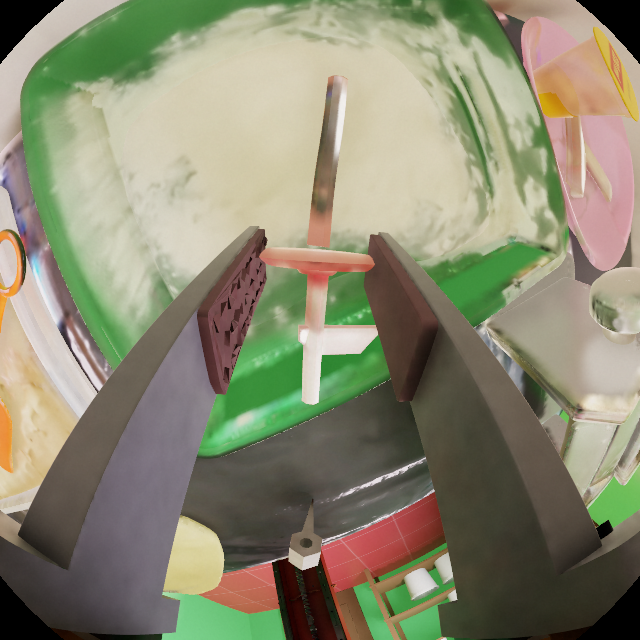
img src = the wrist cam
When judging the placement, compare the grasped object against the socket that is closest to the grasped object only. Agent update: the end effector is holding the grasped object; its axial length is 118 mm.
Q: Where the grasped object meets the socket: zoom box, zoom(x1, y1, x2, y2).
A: zoom(130, 300, 440, 610)
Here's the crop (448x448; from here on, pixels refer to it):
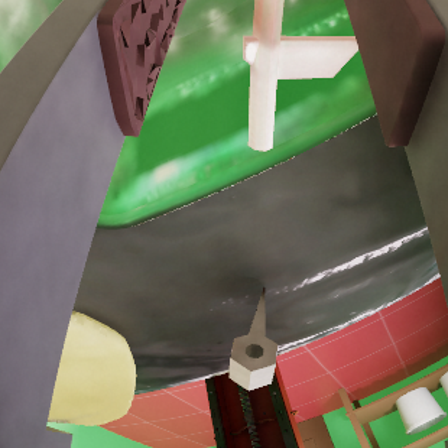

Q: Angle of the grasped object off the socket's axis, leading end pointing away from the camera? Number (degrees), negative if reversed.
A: 0.9

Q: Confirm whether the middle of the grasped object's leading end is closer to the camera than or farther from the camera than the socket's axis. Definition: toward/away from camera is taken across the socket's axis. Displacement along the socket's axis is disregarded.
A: Closer

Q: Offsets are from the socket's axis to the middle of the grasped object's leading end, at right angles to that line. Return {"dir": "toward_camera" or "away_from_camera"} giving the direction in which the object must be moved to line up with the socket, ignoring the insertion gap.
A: {"dir": "away_from_camera"}
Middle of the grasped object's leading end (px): [260, 145]
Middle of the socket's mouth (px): [254, 351]
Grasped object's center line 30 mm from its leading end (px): [268, 38]
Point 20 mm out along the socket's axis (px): [257, 329]
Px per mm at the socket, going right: 2.3
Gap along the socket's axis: 118 mm
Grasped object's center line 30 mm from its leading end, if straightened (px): [270, 37]
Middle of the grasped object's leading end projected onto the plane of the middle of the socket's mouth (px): [240, 359]
